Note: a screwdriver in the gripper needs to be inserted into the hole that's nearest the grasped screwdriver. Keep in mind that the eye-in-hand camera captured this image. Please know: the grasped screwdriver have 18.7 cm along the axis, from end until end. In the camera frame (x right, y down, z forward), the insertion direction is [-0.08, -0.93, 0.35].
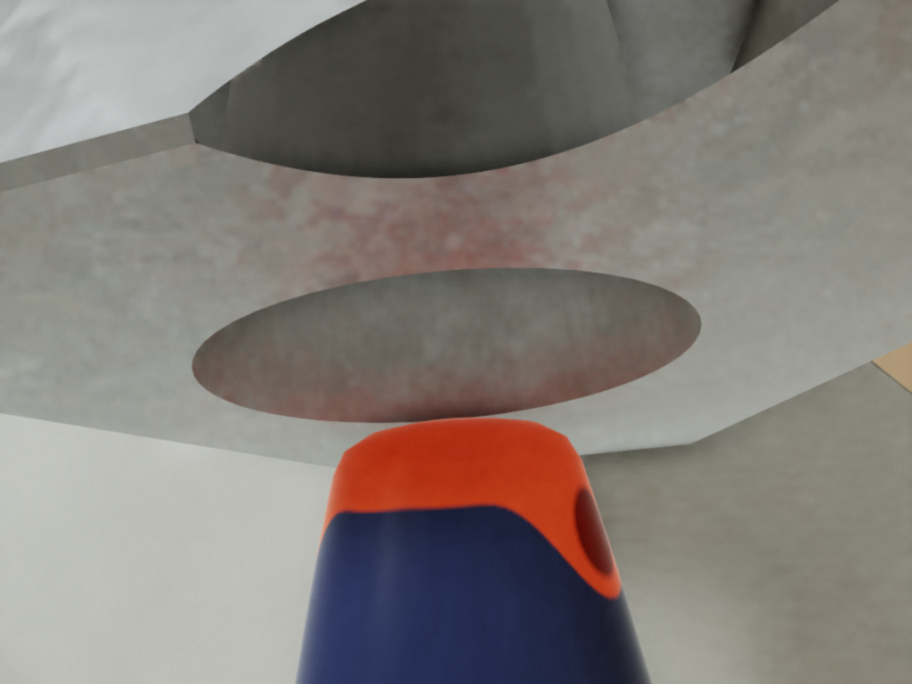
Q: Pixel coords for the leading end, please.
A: [453, 424]

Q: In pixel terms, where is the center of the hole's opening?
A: [447, 378]

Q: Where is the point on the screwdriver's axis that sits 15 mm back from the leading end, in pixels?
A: [462, 565]

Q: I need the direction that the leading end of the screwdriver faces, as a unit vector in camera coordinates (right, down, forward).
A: [-0.06, -0.95, 0.30]

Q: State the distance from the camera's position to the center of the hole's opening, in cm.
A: 4.2 cm

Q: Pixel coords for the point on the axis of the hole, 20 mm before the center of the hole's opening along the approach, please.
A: [465, 625]

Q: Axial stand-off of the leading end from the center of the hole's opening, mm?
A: 2 mm

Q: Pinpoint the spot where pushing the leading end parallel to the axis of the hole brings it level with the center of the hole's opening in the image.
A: [452, 407]

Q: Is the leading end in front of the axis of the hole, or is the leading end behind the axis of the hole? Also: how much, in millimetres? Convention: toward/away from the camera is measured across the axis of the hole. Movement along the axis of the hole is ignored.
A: 12 mm behind

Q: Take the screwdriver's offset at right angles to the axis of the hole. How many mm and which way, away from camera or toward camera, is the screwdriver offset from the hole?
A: 12 mm away from the camera.

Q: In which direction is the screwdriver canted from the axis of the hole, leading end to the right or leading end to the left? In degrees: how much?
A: 0.9° right

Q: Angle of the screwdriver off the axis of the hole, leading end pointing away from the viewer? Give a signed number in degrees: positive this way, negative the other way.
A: -3.2

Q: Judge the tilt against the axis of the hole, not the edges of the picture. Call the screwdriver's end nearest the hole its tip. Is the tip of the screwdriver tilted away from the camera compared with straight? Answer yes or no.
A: no

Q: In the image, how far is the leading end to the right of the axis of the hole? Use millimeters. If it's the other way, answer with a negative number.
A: 0
